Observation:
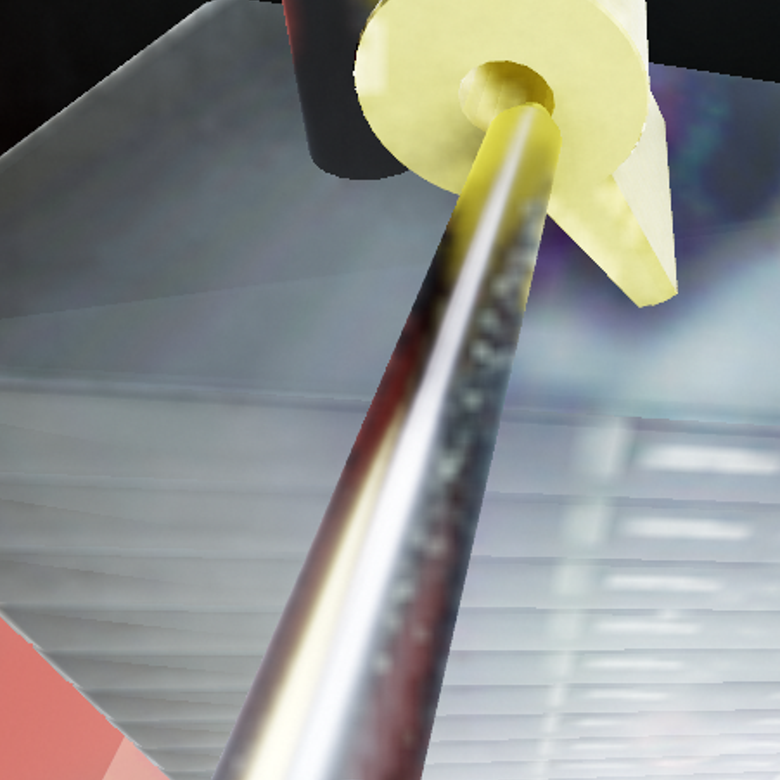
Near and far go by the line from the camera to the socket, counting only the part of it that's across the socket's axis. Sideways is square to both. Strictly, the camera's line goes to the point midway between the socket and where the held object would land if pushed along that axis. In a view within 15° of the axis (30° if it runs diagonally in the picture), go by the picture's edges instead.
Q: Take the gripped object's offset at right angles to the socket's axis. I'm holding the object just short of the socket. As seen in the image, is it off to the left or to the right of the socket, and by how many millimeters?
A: To the right, 3.1 mm
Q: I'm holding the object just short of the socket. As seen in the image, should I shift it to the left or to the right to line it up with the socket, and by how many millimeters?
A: To the left, 3.1 mm
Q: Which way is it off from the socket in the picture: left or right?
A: Right
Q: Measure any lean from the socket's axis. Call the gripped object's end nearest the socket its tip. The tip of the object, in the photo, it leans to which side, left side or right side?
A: right
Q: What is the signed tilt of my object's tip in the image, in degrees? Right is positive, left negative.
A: 3°
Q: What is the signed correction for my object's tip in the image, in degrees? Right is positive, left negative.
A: -3°
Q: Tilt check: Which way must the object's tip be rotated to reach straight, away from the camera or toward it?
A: The tip must be rotated 6° toward the camera.
